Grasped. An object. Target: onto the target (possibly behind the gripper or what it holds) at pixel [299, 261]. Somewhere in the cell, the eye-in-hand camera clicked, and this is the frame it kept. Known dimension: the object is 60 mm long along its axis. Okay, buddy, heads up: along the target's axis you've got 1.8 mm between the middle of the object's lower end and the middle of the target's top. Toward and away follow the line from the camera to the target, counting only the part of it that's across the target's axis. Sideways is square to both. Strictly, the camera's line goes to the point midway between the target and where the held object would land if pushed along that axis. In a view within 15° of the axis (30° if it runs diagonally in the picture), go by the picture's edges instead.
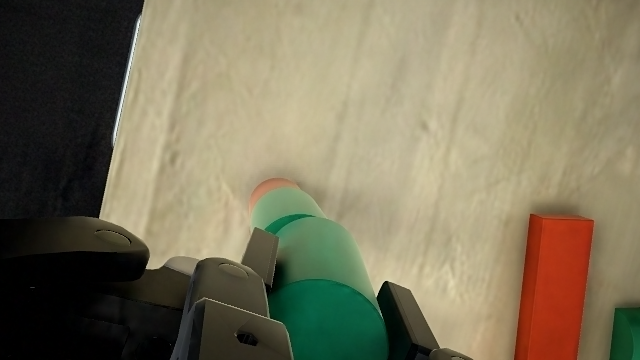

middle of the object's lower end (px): [313, 263]
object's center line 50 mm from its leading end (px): [315, 331]
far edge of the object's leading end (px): [329, 307]
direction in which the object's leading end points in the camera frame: [-0.02, -0.14, 0.99]
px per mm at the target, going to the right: 3.3
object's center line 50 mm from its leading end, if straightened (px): [340, 329]
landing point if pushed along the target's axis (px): [312, 262]
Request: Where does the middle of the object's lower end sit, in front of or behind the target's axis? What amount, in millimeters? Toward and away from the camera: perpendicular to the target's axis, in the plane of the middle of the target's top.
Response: behind, 2 mm
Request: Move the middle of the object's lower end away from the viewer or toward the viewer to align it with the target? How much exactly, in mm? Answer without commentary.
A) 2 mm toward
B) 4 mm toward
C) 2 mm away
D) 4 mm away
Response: A
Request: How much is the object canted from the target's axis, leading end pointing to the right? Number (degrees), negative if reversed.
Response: +6
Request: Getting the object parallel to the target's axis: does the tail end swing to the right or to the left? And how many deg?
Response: right, 6°
